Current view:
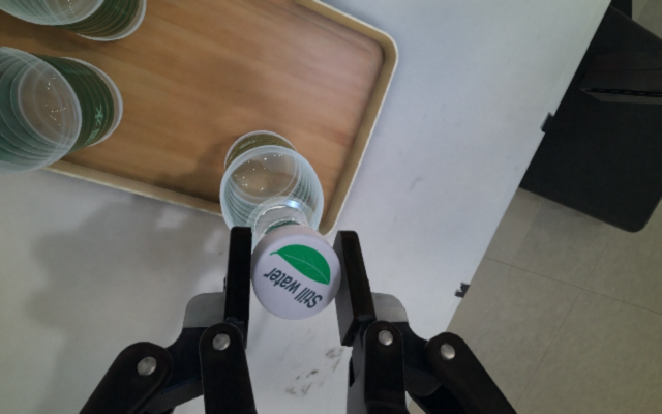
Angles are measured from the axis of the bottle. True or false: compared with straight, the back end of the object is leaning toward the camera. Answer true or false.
true
